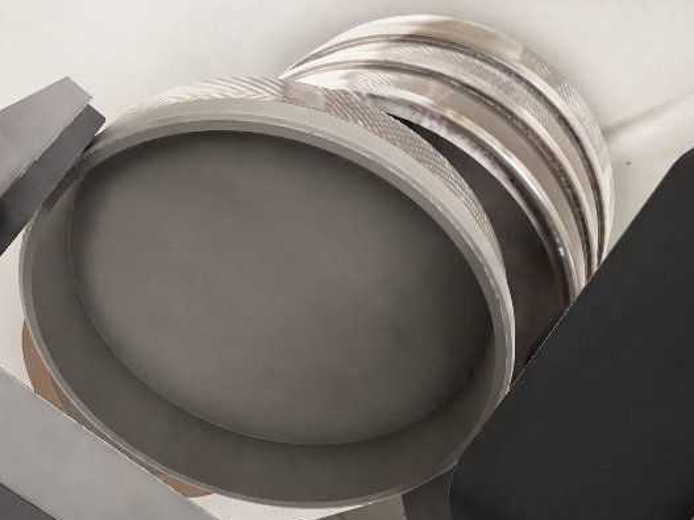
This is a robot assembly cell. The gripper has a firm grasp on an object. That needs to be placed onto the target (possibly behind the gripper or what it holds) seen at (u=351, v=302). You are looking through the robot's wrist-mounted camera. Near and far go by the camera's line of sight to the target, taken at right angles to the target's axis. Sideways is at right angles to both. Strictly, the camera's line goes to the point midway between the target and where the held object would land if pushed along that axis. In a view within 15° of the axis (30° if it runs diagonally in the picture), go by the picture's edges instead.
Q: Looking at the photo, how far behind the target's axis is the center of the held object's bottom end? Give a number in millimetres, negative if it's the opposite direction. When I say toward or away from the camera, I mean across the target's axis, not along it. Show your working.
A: Leading end at [275, 289], target at [351, 302]
Gap along the axis ≈ 10.6 mm
Pushed straight on, it lands at [304, 256]
Its miss has a component of 7.4 px toward the viewer
Scale that way ≈ 5.08 px/mm
Offset = 7.4 / 5.08 = 1.5 mm
Answer: -1.5
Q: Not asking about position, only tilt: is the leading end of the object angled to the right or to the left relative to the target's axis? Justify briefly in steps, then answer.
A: Leading end at [275, 289]
10 mm back along its center line: [260, 332]
If it were straight, that would be at [245, 324]
The difference has a component of 16.7 px to the right
At about 7.22 px/mm, that's 16.7 / 7.22 = 2.3 mm
Its tail end leans asin(2.3 / 10) = 13° that way, so its leading end points to the left
Answer: Left
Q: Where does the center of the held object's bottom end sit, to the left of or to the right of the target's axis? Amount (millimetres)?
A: 10.2 mm left
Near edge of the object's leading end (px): [400, 117]
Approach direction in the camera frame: [0.42, -0.51, 0.75]
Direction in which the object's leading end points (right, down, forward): [0.21, -0.62, 0.76]
